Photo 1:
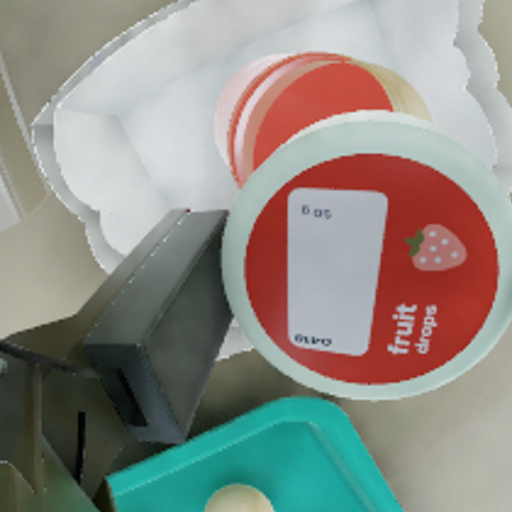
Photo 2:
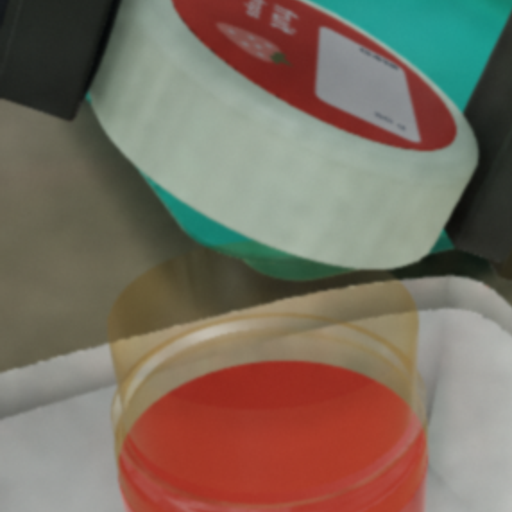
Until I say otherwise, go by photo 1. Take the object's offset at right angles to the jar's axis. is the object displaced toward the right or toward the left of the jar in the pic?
toward the left
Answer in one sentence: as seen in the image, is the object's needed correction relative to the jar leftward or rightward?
Its needed correction is rightward.
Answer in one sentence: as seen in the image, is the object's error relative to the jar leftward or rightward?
Its error is leftward.
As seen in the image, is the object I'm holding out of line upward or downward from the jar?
downward
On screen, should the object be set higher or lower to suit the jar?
higher
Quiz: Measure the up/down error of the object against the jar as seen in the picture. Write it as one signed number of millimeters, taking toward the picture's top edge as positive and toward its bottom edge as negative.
-13 mm
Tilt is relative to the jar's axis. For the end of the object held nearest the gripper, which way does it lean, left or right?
left
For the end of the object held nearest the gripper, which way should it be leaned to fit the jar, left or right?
right
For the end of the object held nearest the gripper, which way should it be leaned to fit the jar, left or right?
right
